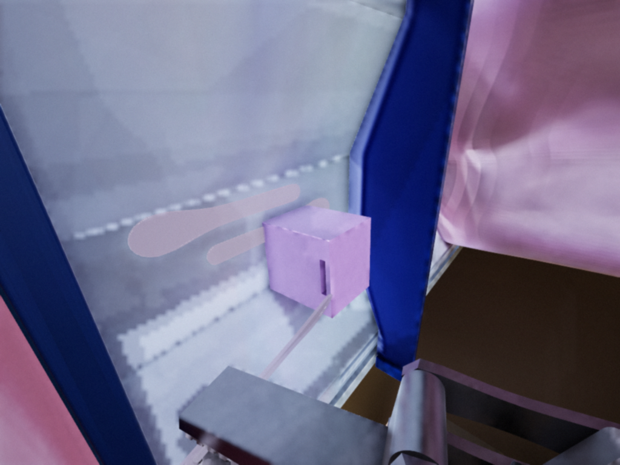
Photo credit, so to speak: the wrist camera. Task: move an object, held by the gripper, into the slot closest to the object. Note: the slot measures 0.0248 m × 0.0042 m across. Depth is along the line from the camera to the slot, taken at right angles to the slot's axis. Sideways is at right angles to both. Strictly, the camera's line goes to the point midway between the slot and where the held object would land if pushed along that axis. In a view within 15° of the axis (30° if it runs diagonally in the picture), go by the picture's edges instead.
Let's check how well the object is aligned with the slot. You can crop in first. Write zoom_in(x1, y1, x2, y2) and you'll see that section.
zoom_in(190, 190, 360, 360)
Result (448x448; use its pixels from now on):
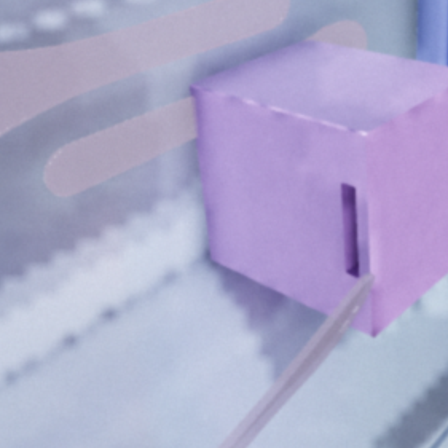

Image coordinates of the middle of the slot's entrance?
(350, 231)

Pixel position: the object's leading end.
(366, 291)

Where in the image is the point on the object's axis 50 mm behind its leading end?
(264, 411)

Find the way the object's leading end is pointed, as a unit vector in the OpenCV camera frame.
[0.43, -0.23, 0.87]

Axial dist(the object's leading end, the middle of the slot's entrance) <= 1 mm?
yes

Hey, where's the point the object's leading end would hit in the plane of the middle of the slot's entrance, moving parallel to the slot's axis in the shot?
(367, 290)

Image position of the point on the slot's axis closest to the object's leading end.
(348, 232)

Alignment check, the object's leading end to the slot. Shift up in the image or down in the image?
up

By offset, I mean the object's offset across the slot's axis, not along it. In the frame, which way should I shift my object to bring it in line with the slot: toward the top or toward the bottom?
top

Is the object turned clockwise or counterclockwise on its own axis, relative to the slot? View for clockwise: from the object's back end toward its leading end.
clockwise

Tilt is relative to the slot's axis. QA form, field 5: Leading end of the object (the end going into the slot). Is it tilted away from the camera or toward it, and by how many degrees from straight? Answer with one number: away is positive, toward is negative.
16°
